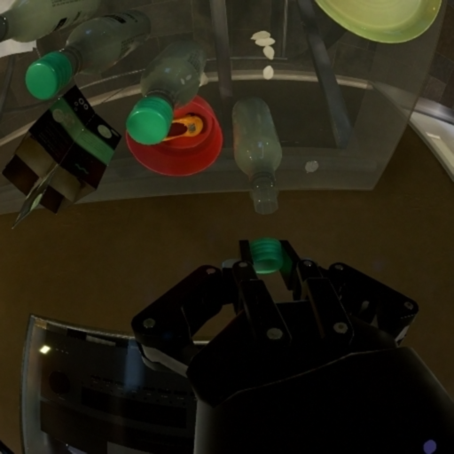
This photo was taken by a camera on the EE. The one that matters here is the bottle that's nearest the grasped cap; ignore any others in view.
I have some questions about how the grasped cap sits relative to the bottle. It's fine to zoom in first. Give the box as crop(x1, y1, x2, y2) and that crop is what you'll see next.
crop(220, 190, 320, 290)
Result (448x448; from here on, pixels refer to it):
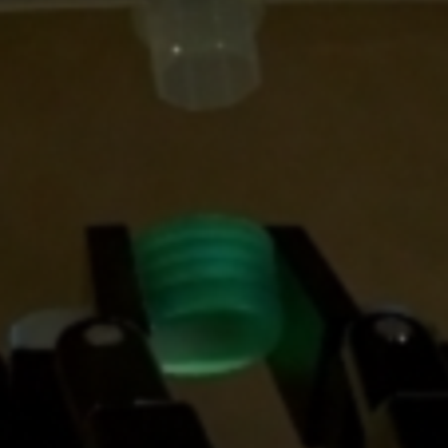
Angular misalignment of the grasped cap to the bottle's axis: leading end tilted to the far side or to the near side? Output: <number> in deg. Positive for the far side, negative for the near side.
2
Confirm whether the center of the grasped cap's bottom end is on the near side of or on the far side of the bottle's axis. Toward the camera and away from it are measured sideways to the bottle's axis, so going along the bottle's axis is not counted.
far side
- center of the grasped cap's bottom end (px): (197, 253)
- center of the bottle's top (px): (207, 78)
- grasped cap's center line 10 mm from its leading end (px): (202, 307)
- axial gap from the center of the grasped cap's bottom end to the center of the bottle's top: 0.034 m
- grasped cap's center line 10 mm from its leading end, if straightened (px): (202, 308)
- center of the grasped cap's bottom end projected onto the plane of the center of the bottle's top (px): (179, 89)
